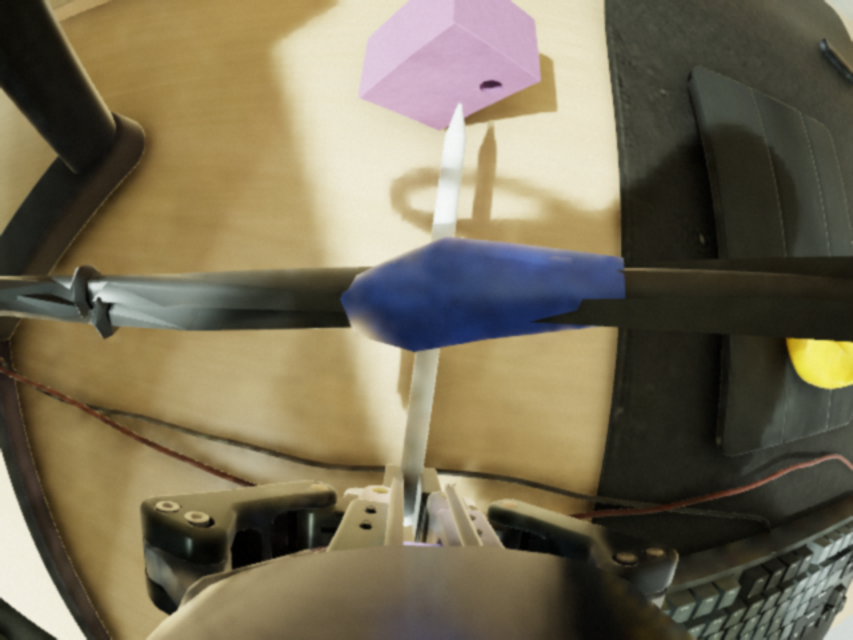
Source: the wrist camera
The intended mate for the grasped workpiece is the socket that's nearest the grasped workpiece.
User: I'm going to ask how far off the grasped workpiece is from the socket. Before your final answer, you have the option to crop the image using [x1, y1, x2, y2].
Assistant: [370, 40, 510, 180]
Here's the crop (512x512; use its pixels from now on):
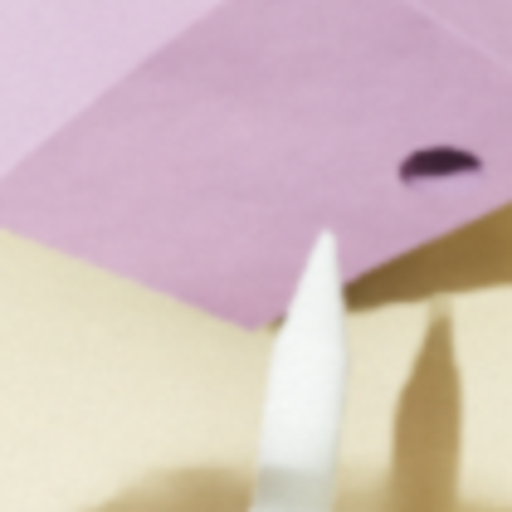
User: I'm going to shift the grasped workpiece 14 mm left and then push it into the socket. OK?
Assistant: No. That move goes the wrong way. Tilt the grasped workpiece's tail end 4° right, pivoting on its leading end. Shift the grasped workpiece 14 mm right. Then guide it straight in.
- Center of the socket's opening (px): [443, 173]
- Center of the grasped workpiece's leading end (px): [327, 234]
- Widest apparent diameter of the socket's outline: 88 px
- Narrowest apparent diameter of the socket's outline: 50 px
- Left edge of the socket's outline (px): [398, 171]
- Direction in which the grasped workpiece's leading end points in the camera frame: [0.13, -0.99, 0.03]
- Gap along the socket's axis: 10 mm
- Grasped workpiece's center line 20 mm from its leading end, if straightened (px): [322, 377]
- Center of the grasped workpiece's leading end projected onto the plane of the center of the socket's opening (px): [329, 167]
